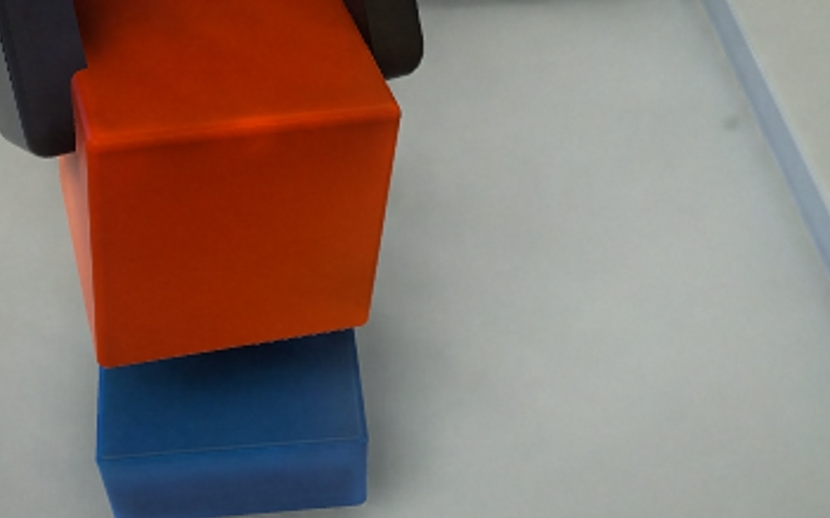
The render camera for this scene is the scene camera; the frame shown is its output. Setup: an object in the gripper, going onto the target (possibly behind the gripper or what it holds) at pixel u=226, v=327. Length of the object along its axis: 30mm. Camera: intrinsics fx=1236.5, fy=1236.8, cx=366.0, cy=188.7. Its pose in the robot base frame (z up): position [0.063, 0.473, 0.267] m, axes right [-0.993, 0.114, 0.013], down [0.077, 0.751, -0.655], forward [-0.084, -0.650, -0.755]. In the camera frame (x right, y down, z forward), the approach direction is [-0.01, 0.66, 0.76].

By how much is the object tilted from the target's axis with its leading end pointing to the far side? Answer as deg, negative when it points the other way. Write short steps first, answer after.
If it were straight, the object would be seen about 38° from end-on
It's seen about 46° from end-on
Its tail end leans 46 - 38 = 8° to the far side, so its leading end points to the near side
=> -8

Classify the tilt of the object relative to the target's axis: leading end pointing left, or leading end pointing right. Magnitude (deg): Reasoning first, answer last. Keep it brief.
Leading end at (208, 253)
30 mm back along its center line: (215, 30)
If it were straight, that would be at (181, 57)
The difference has a component of 37.5 px right
At about 10.56 px/mm, that's 37.5 / 10.56 = 3.6 mm
Its tail end leans asin(3.6 / 30) = 7° that way, so its leading end points left
=> Left, 7 deg

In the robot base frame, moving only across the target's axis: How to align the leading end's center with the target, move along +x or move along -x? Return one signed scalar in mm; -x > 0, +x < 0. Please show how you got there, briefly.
Move right ≈ 1.0 mm, along [-1.00, -0.07, 0.00]
Move to the far side ≈ -3.1 mm, along [0.07, -1.00, 0.00]
x: 1.0 × -1.0 + -3.1 × 0.07 = -1.2 mm
=> 1.2

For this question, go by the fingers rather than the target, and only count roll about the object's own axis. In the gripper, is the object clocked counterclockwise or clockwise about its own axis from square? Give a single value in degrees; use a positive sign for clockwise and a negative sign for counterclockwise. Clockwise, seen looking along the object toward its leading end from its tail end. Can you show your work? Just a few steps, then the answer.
Across its leading end, its midline runs from (77, 272) to (331, 236)
Square in the fingers, that would run from (80, 284) to (325, 225)
So it's rolled about 8° clockwise
=> 8

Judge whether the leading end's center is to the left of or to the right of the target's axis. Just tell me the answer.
Left

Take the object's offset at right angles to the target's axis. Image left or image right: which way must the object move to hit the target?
Image right

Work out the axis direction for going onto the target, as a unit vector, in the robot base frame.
[0.00, 0.00, -1.00]

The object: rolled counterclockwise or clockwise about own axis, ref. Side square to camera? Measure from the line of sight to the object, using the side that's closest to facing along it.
Counterclockwise

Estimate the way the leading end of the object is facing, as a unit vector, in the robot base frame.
[0.11, 0.13, -0.99]

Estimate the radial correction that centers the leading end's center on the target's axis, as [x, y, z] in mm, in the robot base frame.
[-1.2, 3.0, 0.0]

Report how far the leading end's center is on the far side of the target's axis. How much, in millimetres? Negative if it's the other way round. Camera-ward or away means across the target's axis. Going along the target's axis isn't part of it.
3.1

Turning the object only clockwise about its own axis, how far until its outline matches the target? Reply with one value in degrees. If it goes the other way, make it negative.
11

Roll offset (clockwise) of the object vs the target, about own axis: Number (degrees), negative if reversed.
-11
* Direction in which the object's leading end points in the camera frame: [-0.11, 0.75, 0.65]
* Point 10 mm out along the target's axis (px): (220, 275)
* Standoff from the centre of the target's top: 10.3 mm
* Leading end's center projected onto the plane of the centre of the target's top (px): (215, 307)
